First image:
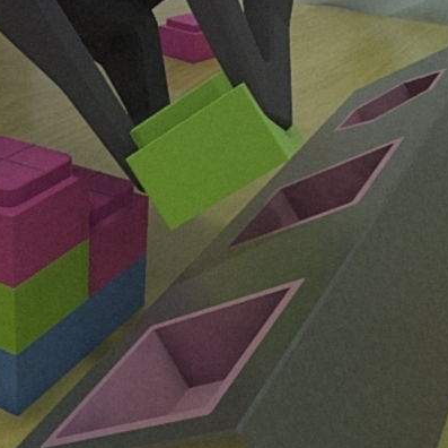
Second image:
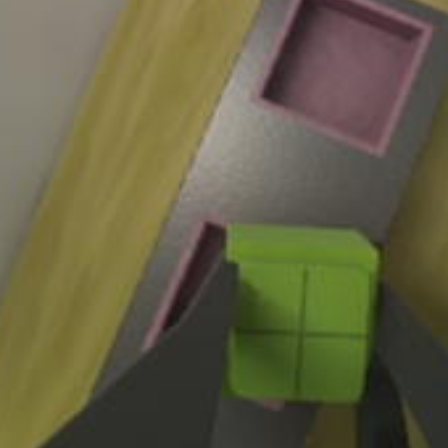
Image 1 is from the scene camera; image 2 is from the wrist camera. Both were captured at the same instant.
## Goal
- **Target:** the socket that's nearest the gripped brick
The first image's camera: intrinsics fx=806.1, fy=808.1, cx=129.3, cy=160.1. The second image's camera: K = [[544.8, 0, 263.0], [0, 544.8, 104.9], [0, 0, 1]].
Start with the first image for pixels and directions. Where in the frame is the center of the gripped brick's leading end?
(240, 183)
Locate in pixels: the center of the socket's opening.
(311, 194)
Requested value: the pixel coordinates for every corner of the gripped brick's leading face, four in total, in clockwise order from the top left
(169, 231), (201, 201), (305, 139), (289, 159)
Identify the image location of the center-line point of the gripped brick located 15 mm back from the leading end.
(207, 129)
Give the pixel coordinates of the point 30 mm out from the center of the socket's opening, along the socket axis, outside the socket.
(250, 88)
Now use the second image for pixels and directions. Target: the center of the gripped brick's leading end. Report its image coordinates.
(289, 292)
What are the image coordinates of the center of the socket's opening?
(240, 309)
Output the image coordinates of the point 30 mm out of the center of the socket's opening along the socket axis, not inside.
(233, 347)
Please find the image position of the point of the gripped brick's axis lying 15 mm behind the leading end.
(296, 315)
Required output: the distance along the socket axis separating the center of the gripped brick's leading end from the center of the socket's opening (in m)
0.012
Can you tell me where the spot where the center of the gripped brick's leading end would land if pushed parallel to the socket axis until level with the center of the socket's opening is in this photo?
(287, 281)
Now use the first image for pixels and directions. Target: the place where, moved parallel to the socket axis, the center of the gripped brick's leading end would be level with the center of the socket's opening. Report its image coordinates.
(265, 225)
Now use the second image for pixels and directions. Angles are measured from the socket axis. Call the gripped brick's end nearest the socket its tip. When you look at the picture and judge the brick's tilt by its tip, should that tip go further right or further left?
The tip should go further right.
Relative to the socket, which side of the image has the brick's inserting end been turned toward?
Left
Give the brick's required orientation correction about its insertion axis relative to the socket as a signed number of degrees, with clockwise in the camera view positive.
19.1°
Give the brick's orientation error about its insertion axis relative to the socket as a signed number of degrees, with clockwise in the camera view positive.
-19.1°
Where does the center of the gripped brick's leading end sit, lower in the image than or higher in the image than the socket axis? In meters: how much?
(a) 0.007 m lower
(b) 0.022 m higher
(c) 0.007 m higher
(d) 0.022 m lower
c
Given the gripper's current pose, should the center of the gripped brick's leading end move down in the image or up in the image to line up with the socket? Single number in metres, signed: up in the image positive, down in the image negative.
-0.007
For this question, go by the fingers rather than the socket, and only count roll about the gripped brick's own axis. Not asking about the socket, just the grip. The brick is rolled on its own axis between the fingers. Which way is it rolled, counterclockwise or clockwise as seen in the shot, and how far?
Counterclockwise, 8.8°
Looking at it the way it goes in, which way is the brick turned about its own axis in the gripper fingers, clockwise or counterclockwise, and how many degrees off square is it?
8.8° counterclockwise
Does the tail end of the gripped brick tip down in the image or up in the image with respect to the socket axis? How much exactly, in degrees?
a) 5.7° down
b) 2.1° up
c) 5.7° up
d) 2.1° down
a
